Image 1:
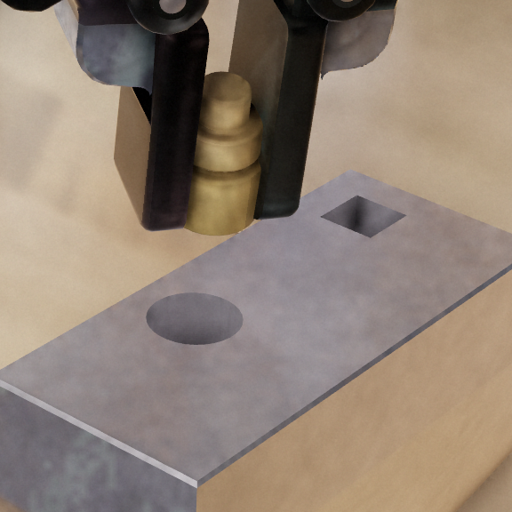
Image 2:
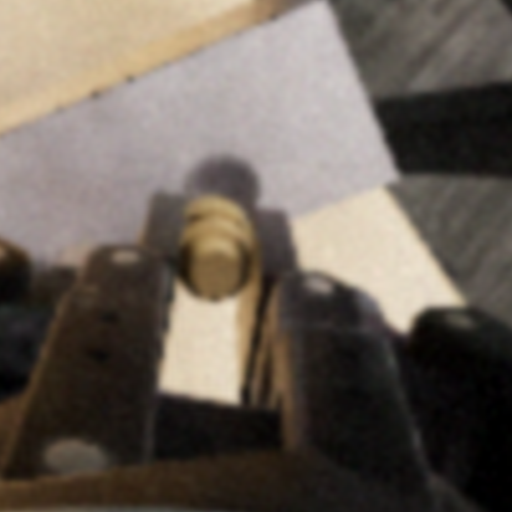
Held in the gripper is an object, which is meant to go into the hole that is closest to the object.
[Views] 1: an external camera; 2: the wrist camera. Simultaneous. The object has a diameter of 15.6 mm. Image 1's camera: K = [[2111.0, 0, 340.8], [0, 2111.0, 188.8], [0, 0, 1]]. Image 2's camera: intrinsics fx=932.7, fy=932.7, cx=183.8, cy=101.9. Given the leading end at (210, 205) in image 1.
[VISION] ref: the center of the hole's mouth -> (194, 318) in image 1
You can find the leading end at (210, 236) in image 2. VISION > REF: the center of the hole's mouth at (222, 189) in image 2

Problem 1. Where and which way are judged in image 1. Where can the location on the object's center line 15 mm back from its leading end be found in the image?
(220, 133)
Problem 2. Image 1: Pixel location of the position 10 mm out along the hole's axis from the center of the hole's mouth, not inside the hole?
(196, 266)
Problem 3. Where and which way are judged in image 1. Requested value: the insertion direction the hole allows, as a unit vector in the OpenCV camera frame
[-0.06, 0.88, 0.47]
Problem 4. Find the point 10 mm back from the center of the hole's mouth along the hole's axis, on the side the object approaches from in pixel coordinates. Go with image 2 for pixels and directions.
(222, 210)
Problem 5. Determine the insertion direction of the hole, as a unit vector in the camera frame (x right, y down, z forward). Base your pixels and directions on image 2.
[0.02, -0.32, 0.95]
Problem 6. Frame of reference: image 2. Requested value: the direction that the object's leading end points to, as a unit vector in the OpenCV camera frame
[0.00, -0.12, 0.99]
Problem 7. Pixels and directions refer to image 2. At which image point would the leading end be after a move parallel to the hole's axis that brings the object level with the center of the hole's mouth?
(210, 191)
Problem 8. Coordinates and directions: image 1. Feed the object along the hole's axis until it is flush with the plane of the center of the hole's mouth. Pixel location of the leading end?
(206, 313)
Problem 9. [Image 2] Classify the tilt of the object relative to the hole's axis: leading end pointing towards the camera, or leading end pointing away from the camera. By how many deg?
11.9 deg away
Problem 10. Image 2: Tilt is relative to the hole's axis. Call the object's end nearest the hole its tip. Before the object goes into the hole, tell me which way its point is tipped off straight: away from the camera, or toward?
Away
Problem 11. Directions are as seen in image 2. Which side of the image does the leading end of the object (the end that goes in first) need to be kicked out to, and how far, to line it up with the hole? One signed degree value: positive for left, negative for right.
-1.8°
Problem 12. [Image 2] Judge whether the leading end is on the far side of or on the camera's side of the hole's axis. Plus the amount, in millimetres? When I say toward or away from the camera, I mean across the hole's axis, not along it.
0.4 mm to the far side
